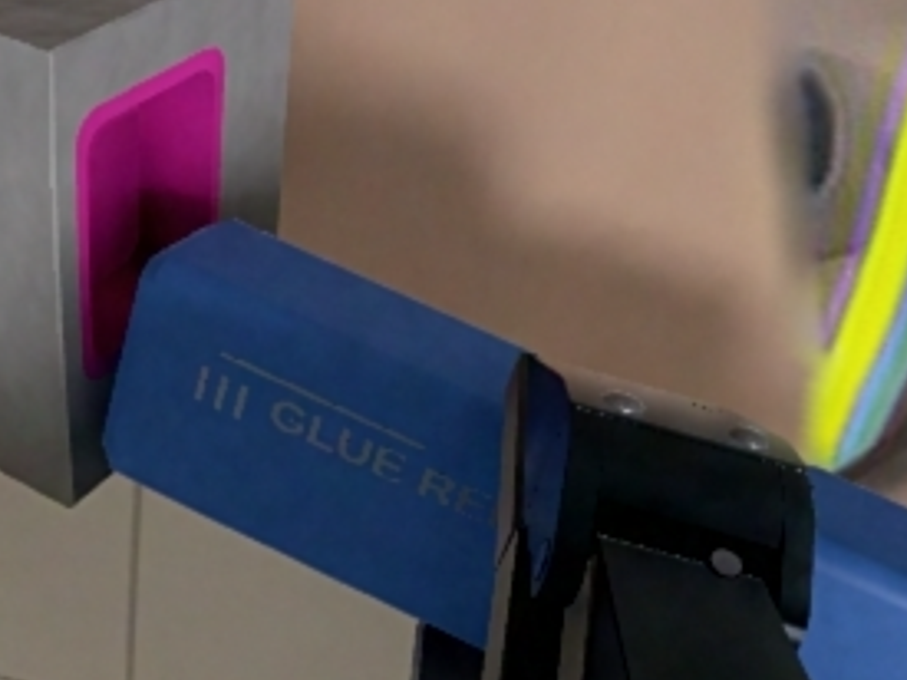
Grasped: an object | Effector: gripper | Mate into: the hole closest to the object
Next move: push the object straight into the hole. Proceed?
Not yet. Swing the object's tail end 11° nearer to the camera, pivoting on its leading end. Twist it 13° anticlockwise, as seen from its tail end. Move the object 15.5 mm toward the top of the picture and 8.3 mm nearer to the camera. Then guide it straight in.
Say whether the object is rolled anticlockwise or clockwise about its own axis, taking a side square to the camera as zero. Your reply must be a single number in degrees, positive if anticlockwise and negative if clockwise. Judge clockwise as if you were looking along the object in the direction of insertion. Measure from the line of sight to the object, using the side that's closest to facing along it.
30
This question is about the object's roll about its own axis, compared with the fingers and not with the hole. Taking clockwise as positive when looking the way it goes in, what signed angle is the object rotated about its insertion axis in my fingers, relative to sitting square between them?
6°
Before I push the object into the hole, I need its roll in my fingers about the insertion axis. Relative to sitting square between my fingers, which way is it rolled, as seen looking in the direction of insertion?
Clockwise
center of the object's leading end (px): [156, 335]
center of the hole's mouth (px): [152, 214]
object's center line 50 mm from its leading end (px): [467, 481]
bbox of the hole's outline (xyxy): [86, 62, 216, 367]
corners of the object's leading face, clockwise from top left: [141, 256], [219, 213], [169, 403], [94, 461]
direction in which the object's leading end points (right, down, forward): [-0.91, -0.41, 0.06]
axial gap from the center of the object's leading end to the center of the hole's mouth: 3.6 mm
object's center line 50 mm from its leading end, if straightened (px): [455, 471]
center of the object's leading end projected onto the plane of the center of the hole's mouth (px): [137, 327]
